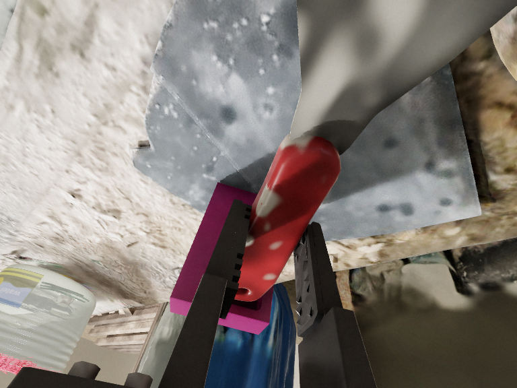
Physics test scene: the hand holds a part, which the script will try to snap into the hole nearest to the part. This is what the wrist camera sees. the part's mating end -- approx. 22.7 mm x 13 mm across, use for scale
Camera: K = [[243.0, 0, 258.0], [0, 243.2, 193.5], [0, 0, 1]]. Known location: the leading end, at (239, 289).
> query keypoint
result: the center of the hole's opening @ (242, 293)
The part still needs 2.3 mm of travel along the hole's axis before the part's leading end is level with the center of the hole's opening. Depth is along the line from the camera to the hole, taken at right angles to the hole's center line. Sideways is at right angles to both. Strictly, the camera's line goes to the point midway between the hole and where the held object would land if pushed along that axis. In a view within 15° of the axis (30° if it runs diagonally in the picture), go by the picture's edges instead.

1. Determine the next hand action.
Tilt the part's tail end 3° nearer to the camera, pivoting on its leading end. Roll it 3° clockwise, as seen from its tail end. Move the part 2.6 mm to the right. Then slide it straight in.
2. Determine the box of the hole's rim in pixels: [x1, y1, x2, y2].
[219, 276, 263, 311]
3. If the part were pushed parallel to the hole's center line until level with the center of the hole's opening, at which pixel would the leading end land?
(238, 291)
